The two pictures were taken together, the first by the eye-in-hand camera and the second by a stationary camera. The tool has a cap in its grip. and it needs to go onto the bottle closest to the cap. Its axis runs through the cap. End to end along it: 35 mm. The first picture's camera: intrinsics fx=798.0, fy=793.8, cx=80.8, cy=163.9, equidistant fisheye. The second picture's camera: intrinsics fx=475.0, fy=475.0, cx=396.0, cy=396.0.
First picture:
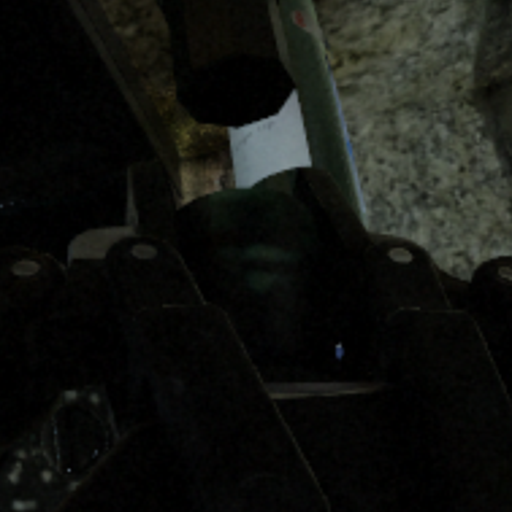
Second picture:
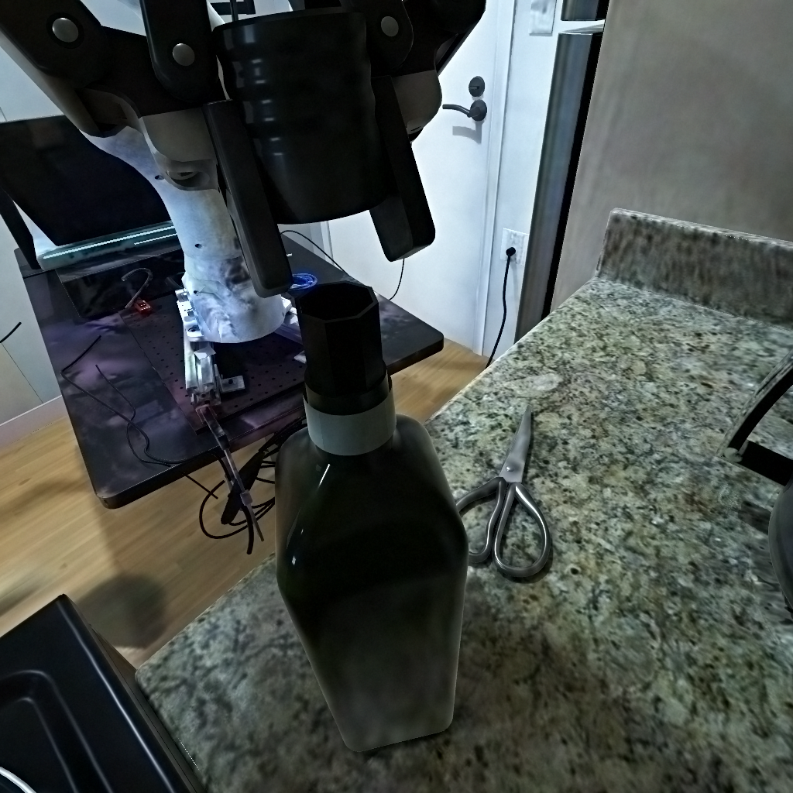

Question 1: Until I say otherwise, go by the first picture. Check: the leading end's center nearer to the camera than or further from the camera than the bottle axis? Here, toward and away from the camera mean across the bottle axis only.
further
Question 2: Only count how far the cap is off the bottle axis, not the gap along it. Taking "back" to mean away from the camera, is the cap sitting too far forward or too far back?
too far back
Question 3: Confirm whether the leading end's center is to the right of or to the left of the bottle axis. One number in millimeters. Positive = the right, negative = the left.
-4
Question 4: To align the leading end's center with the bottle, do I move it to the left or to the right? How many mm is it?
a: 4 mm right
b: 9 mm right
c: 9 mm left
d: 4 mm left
a
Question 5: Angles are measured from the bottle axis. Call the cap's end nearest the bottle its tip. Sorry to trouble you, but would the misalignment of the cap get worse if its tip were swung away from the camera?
Yes
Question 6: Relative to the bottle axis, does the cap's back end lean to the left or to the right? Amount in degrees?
0°
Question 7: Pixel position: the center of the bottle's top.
(236, 92)
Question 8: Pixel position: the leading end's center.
(238, 235)
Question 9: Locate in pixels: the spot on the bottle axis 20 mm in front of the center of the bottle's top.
(249, 171)
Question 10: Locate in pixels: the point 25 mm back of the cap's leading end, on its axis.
(250, 348)
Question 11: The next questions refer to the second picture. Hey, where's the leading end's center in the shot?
(323, 204)
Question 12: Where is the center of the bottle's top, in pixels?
(335, 300)
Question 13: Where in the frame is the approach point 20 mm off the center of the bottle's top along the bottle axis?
(326, 233)
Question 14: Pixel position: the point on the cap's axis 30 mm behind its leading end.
(293, 52)
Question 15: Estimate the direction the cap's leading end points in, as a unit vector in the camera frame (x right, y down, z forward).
[0.12, 0.81, 0.58]
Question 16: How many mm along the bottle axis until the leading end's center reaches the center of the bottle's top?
30 mm
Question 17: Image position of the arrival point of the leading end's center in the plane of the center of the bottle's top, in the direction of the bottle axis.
(338, 313)
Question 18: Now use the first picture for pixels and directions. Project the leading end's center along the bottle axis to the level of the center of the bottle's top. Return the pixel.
(222, 114)
